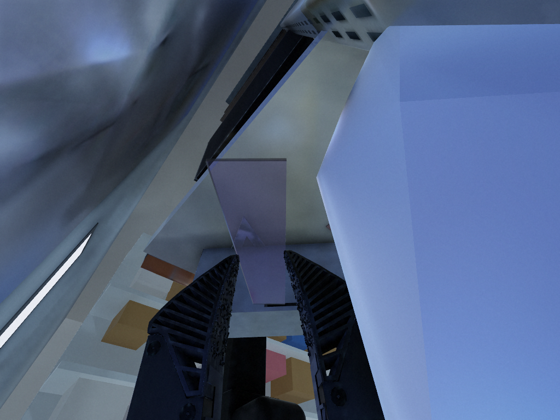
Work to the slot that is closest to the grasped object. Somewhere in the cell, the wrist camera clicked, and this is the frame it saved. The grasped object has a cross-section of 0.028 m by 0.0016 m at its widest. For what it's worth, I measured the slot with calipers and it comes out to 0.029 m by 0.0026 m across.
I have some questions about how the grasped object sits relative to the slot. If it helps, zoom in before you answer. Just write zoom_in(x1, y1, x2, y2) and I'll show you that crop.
zoom_in(210, 190, 330, 310)
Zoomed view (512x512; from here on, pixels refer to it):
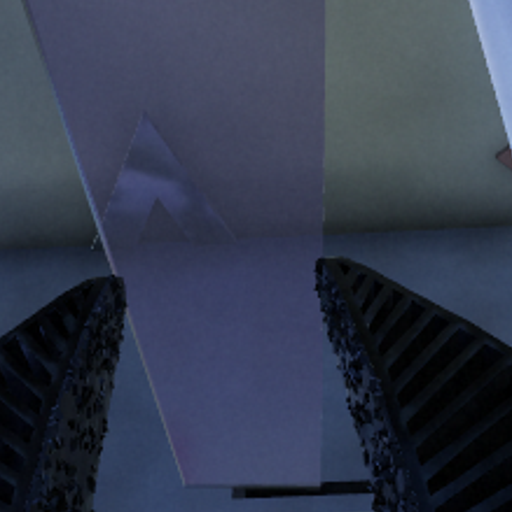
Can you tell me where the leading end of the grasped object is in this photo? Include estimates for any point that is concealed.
(252, 485)
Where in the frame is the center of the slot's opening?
(313, 489)
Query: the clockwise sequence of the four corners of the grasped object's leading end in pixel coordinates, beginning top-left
(185, 480), (320, 481), (320, 489), (184, 488)
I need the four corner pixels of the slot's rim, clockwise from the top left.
(244, 486), (382, 480), (383, 492), (243, 497)
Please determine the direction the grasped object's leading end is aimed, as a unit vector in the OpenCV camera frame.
[0.01, 0.63, 0.78]
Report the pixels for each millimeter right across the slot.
4.8
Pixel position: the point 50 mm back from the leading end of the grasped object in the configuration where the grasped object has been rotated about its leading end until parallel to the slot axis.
(229, 332)
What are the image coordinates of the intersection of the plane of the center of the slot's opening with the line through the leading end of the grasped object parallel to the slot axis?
(254, 493)
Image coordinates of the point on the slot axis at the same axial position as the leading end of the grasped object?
(312, 481)
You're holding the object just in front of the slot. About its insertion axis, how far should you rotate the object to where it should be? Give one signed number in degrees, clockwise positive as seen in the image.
-2°
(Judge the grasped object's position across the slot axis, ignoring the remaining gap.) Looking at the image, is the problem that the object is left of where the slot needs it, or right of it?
It's left of it.
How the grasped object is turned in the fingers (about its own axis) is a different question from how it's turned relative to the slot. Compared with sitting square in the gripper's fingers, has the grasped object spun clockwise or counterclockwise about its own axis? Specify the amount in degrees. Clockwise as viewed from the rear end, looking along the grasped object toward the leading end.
clockwise, 6°
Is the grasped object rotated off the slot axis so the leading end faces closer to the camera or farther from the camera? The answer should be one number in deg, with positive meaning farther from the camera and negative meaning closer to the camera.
13
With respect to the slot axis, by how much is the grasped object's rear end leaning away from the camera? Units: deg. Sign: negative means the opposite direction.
-13
